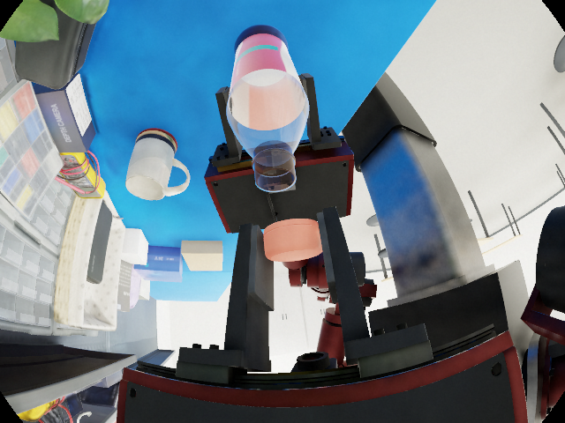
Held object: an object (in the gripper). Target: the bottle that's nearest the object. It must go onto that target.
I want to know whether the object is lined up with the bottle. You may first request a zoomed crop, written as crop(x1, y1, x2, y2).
crop(210, 150, 380, 320)
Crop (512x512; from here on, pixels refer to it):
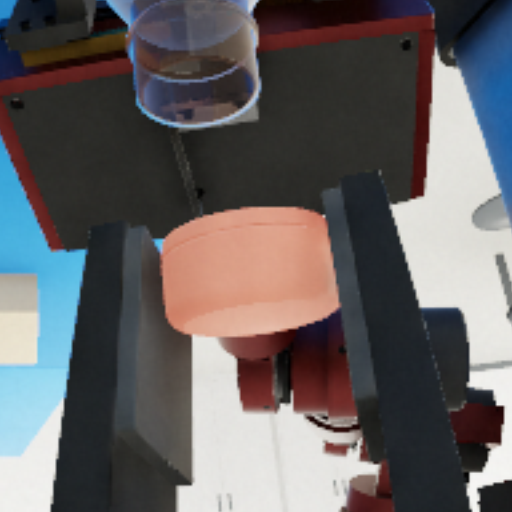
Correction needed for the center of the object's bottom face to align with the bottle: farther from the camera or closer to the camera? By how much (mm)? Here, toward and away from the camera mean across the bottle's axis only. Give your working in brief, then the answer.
Leading end at (246, 237), bottle at (198, 93)
Gap along the axis ≈ 34.5 mm
Pushed straight on, it lands at (222, 77)
Its miss has a component of 12.9 px closer to the camera
Scale that way ≈ 2.88 px/mm
Offset = 12.9 / 2.88 = 4.5 mm
Answer: Farther, 4.5 mm
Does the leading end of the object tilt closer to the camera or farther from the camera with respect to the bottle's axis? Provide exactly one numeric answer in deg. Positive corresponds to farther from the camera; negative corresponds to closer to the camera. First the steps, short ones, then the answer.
Leading end at (246, 237)
10 mm back along its center line: (253, 292)
If it were straight, that would be at (253, 291)
The difference has a component of 1.1 px farther from the camera
At about 1.84 px/mm, that's 1.1 / 1.84 = 0.6 mm
Its rear end leans asin(0.6 / 10) = 3° that way, so its leading end points closer to the camera
Answer: -3
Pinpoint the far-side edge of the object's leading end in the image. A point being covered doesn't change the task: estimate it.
(248, 262)
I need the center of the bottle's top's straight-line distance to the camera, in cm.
14.2 cm
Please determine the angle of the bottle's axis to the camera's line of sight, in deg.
55°
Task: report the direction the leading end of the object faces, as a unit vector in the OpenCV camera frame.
[-0.11, -0.91, 0.40]
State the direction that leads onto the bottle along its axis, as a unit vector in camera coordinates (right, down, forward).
[-0.11, -0.88, 0.46]
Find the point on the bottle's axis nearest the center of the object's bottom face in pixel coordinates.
(218, 250)
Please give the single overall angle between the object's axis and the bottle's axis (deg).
4°
